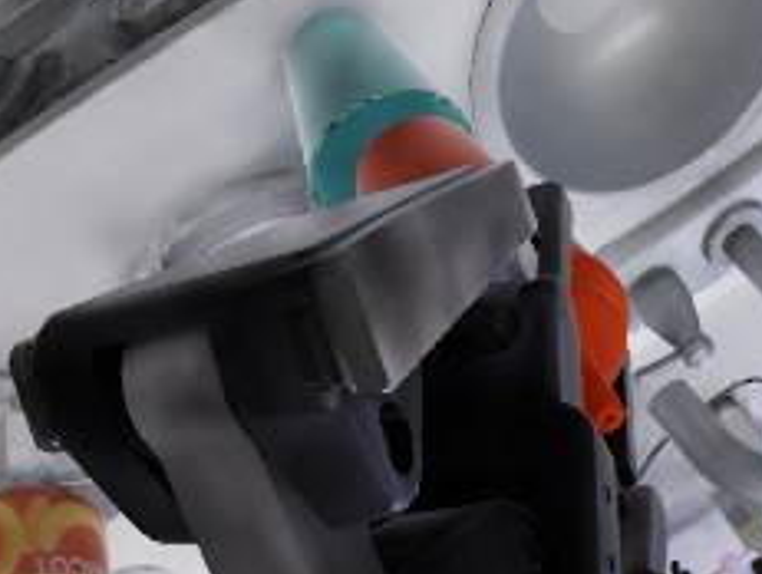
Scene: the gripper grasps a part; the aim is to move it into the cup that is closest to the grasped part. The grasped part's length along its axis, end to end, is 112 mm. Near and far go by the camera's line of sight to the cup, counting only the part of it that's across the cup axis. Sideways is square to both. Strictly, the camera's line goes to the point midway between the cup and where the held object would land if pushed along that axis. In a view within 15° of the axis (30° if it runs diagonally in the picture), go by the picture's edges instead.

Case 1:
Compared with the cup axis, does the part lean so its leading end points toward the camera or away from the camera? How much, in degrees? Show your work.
Leading end at [419, 176]
50 mm back along its center line: [480, 257]
If it were straight, that would be at [490, 303]
The difference has a component of 39.1 px toward the camera
At about 2.94 px/mm, that's 39.1 / 2.94 = 13.3 mm
Its tail end leans asin(13.3 / 50) = 15° that way, so its leading end points away from the camera
So: Away, 15 degrees
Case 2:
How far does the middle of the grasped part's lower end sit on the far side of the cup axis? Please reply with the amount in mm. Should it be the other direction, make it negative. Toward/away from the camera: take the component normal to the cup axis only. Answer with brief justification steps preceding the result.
Leading end at [419, 176], cup at [393, 164]
Gap along the axis ≈ 13.8 mm
Pushed straight in, it lands at [403, 148]
Its miss has a component of 9.6 px toward the camera
Scale that way ≈ 2.76 px/mm
Offset = 9.6 / 2.76 = 3.5 mm
So: -3.5
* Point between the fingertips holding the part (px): [545, 283]
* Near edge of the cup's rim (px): [361, 104]
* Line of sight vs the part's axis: 26 degrees
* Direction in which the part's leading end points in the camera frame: [-0.28, -0.25, 0.93]
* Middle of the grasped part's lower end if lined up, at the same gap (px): [409, 193]
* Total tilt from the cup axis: 16 degrees
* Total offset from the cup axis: 5.6 mm
